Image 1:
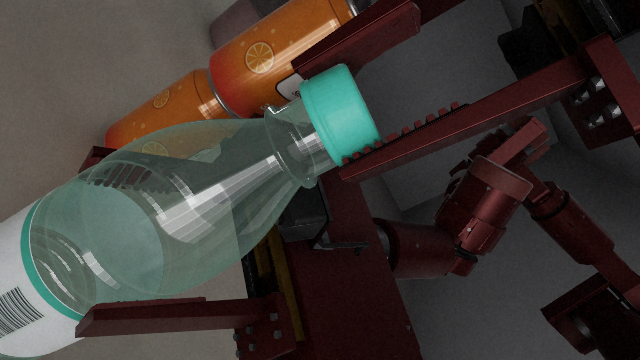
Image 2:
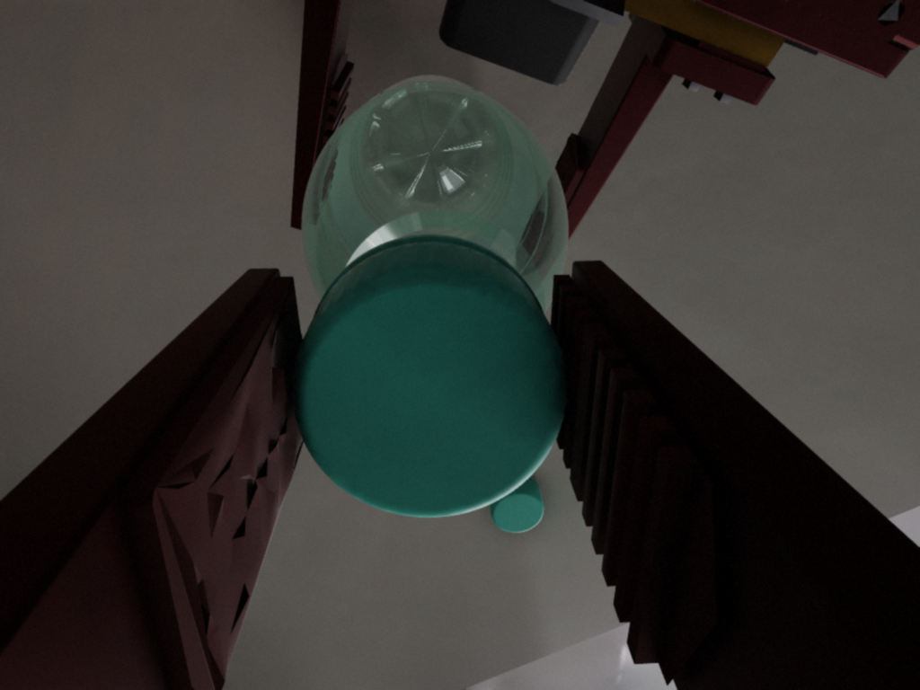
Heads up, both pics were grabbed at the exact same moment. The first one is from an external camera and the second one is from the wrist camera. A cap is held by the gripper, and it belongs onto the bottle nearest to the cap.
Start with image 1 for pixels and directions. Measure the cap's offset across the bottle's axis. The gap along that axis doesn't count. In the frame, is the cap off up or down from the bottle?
up
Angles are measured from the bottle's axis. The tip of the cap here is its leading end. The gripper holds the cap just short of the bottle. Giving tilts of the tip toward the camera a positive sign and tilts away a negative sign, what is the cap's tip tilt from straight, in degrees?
+5°
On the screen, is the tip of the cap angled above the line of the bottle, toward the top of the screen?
Yes
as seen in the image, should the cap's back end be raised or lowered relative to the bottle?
it should be raised.
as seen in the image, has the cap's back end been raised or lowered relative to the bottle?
it's been lowered.
